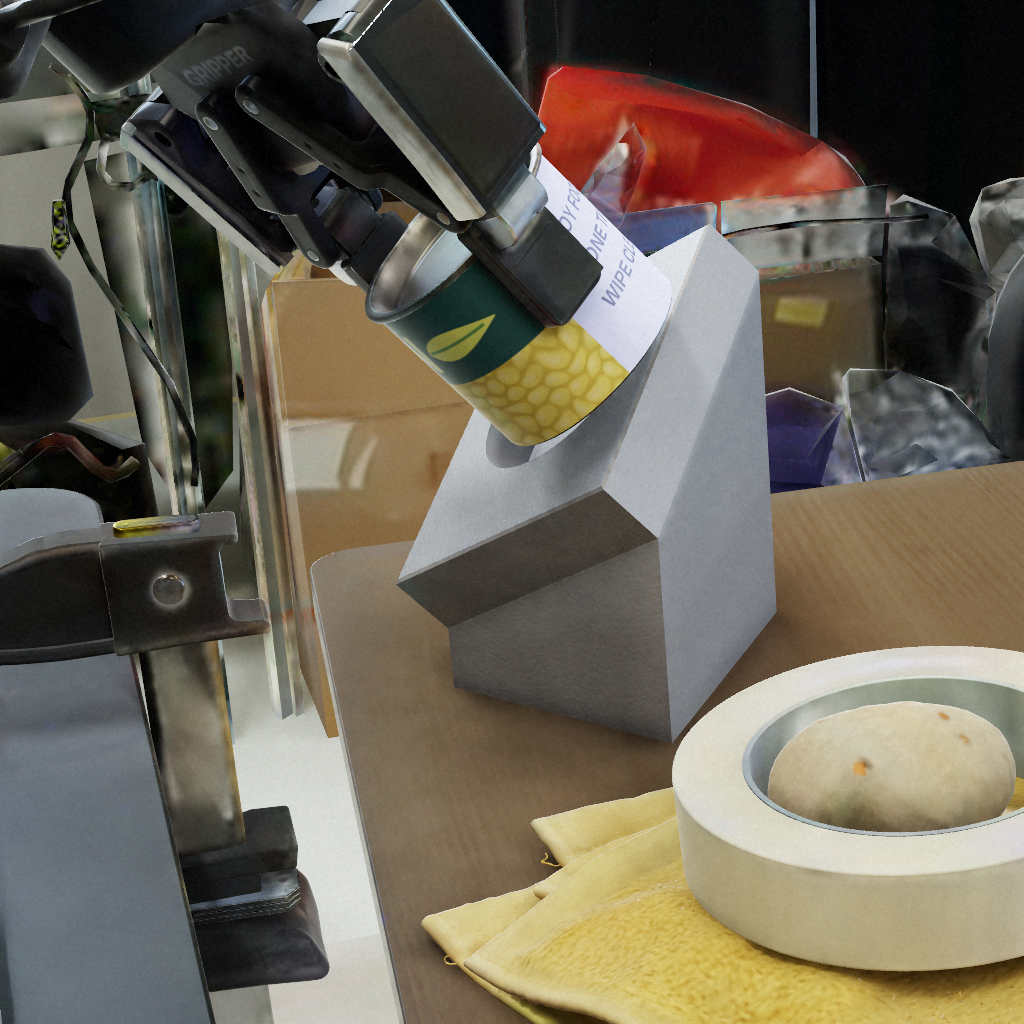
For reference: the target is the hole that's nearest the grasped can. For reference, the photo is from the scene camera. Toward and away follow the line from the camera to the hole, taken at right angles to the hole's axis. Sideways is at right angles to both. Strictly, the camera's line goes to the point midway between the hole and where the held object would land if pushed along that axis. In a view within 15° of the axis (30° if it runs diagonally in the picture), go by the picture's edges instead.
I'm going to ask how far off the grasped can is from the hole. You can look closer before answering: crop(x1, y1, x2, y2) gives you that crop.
crop(420, 130, 850, 560)
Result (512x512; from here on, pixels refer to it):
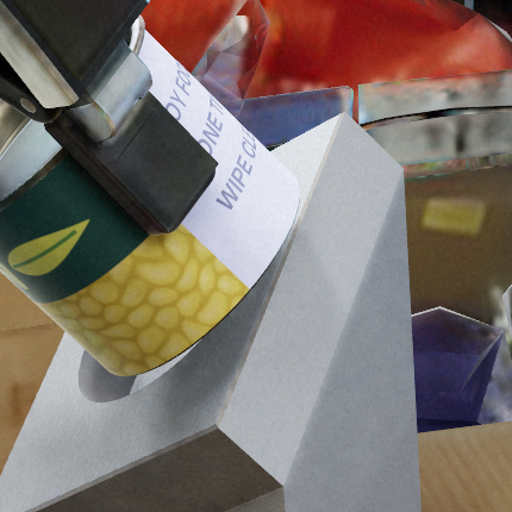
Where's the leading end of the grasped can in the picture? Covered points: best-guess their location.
[201, 274]
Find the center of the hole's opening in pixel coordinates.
[170, 300]
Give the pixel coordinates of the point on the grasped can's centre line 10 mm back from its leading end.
[172, 246]
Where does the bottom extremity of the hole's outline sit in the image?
[83, 396]
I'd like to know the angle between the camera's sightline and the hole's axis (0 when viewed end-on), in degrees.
69°
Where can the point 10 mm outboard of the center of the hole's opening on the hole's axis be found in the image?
[142, 275]
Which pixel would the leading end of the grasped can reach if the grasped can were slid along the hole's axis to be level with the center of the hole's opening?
[239, 309]
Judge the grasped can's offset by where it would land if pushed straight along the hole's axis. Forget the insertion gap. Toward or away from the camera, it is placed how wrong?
Too much toward the camera
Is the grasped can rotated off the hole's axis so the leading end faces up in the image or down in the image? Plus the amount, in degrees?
Down, 1°
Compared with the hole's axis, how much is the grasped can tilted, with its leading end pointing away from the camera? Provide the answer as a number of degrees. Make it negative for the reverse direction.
-1
